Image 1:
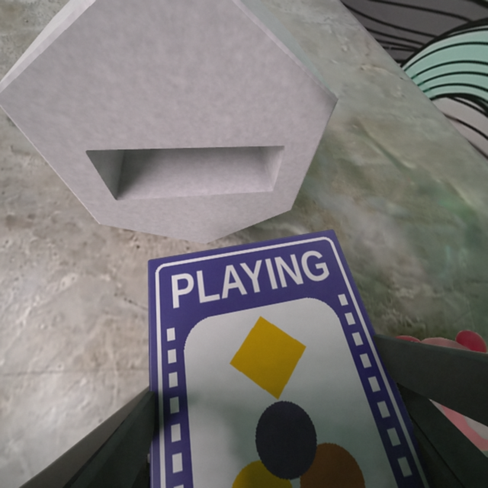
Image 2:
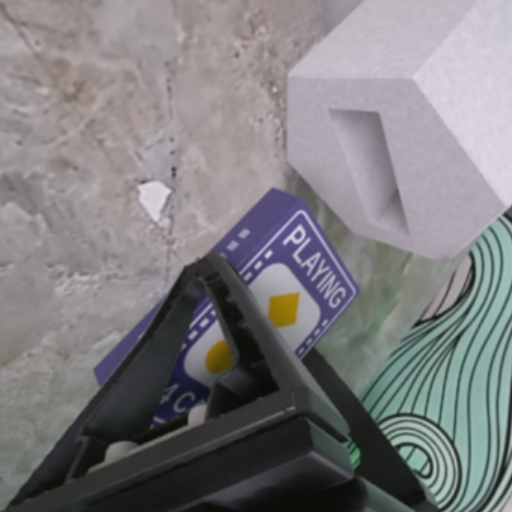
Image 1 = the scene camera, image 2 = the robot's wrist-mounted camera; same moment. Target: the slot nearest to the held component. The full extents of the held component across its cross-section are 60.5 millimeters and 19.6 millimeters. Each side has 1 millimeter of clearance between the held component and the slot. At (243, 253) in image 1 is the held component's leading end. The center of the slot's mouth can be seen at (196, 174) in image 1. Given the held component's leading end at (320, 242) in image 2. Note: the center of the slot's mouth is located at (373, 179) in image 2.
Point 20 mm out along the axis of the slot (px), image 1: (199, 218)
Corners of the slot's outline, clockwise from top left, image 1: (84, 150), (286, 145), (272, 191), (115, 200)
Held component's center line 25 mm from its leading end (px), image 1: (258, 327)
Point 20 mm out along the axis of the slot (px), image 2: (344, 214)
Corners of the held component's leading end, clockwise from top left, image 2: (272, 186), (303, 197), (362, 291), (332, 275)
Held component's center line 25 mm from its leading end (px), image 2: (281, 286)
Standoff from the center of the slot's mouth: 28 mm
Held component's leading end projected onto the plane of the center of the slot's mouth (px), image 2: (356, 197)
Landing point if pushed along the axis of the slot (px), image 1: (233, 196)

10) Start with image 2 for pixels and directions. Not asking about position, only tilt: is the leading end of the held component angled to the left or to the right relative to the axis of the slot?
Right

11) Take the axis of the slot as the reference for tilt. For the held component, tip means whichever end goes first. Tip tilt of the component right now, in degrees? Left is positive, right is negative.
-3°

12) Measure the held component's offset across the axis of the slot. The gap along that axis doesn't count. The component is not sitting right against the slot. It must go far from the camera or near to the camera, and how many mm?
Near to the camera, by 19 mm.

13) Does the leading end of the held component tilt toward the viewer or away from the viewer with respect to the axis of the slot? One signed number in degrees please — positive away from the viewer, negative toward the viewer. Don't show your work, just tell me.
-5

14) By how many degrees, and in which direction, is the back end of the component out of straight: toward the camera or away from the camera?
5°, away from the camera

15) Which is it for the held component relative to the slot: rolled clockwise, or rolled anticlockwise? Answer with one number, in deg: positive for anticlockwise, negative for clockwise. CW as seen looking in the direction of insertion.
5

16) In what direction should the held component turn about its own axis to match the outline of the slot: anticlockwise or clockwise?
Clockwise
